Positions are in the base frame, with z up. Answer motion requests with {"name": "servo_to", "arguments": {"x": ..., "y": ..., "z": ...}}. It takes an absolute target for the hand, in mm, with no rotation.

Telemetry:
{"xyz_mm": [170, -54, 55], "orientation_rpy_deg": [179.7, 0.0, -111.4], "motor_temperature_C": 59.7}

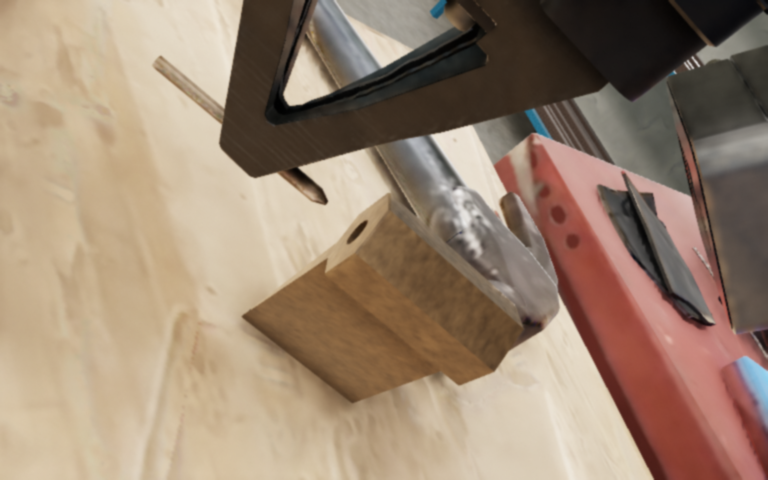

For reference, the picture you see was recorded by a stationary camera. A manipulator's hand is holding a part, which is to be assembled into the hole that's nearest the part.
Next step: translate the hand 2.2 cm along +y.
{"name": "servo_to", "arguments": {"x": 170, "y": -32, "z": 55}}
